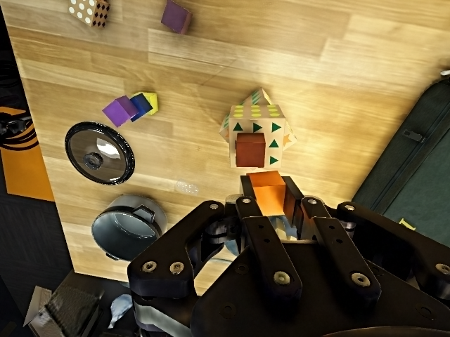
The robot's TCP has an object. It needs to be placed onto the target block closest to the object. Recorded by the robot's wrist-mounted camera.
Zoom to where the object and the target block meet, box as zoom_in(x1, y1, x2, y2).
zoom_in(210, 110, 330, 230)
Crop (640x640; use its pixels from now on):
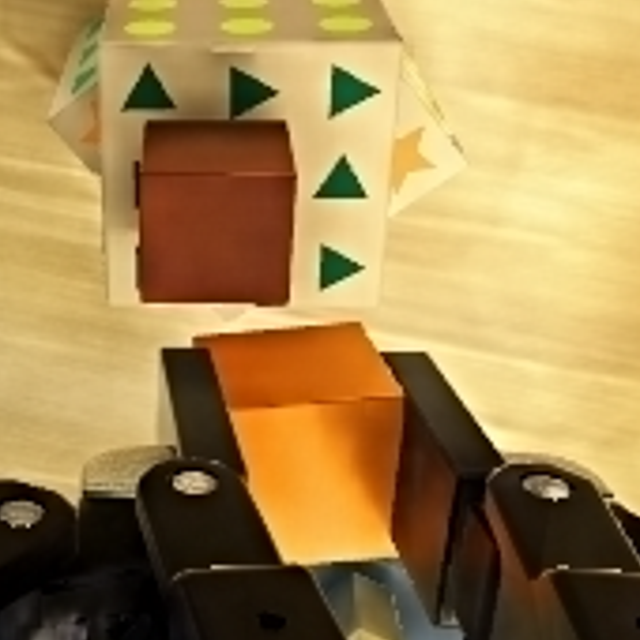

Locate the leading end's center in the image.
[279, 402]

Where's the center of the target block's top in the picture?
[215, 241]

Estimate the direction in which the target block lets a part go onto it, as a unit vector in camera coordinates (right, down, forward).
[0.09, -0.49, 0.87]

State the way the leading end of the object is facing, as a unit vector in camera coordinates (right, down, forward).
[-0.01, -0.38, 0.93]

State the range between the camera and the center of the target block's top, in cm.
19.9 cm

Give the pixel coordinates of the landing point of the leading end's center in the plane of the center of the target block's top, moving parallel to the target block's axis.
[270, 322]

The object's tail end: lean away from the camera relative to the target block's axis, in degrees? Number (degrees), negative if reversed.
-6

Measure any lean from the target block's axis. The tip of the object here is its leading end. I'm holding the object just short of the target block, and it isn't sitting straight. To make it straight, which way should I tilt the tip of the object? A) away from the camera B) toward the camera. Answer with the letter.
B

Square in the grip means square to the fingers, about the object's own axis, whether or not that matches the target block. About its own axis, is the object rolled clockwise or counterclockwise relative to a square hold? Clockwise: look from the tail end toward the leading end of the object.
counterclockwise

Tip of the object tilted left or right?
Left

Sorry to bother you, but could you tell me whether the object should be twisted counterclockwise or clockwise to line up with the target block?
Clockwise

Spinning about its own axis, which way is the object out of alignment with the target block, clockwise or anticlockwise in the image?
It's out anticlockwise.

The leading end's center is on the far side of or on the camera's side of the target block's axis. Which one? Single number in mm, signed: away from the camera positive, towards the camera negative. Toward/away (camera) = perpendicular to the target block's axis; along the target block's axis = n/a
16.4

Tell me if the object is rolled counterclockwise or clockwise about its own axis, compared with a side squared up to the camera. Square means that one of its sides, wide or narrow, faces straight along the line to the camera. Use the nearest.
clockwise

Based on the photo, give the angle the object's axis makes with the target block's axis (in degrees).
9
